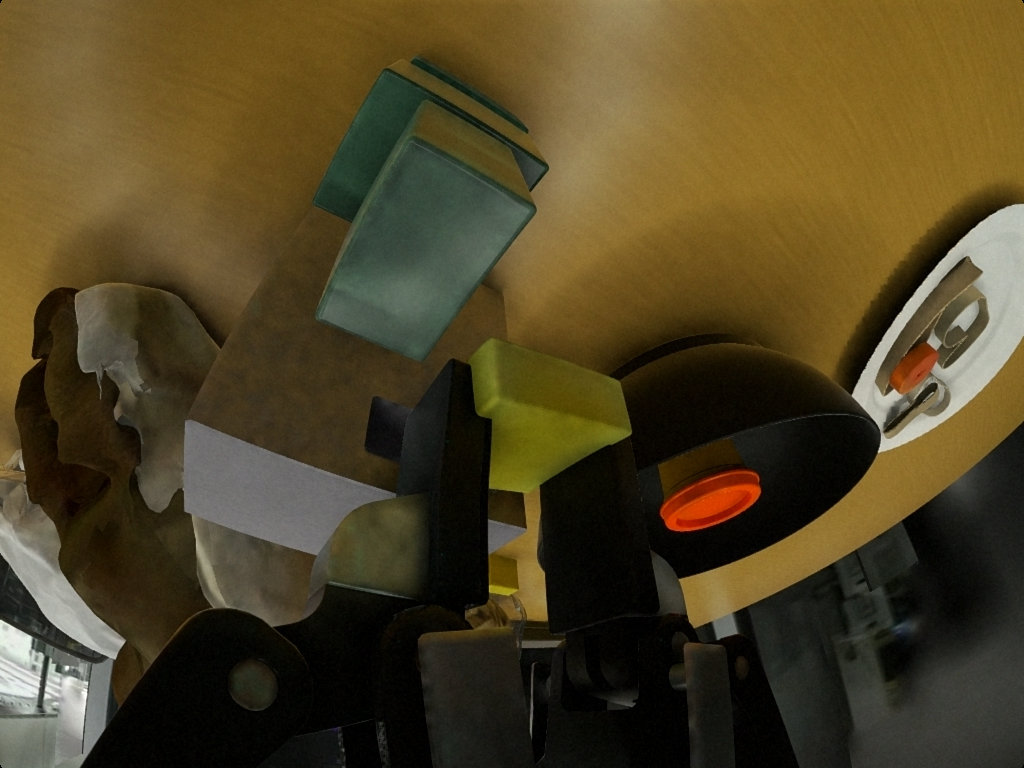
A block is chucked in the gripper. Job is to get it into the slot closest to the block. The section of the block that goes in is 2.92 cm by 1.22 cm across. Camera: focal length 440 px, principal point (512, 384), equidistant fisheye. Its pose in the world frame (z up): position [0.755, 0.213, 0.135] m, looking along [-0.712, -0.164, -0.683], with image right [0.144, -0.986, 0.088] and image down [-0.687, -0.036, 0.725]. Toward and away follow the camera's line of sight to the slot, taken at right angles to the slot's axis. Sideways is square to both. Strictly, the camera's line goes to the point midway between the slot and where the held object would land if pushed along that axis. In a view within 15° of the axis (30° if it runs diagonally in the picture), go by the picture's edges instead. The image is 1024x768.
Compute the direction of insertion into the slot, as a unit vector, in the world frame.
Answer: [-0.89, 0.46, 0.00]
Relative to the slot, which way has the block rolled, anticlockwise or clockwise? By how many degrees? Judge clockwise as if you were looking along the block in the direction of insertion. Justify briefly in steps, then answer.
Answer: Across its leading end, its midline runs from (469, 438) to (472, 488)
Matched to the slot, that would run from (472, 438) to (469, 488)
So it's rolled about 7° anticlockwise
So: anticlockwise, 7°
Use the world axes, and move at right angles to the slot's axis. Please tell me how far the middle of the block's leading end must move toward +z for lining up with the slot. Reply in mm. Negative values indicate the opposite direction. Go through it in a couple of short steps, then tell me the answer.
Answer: Move toward the bottom of the picture ≈ -8.1 mm, along [-0.37, -0.72, 0.59]
Move away from the viewer ≈ 0.9 mm, along [-0.27, -0.52, -0.81]
z: -8.1 × 0.59 + 0.9 × -0.81 = -5.5 mm
So: -5.5
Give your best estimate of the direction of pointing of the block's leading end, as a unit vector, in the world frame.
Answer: [-0.90, 0.41, -0.14]
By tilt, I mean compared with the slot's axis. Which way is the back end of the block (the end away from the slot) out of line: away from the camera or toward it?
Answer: Toward it
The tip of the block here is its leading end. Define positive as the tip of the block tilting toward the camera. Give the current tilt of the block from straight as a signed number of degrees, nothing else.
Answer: -8
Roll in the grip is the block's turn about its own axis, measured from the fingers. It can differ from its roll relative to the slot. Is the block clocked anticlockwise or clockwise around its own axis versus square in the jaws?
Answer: anticlockwise
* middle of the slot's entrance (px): (436, 445)
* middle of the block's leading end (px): (470, 462)
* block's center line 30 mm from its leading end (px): (557, 394)
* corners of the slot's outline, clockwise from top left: (373, 393), (494, 439), (498, 494), (363, 450)
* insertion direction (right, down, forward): [-0.58, 0.59, 0.56]
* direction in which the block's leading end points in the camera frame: [-0.54, 0.50, 0.67]
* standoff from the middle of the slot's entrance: 4.8 mm
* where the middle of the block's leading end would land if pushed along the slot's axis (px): (459, 473)
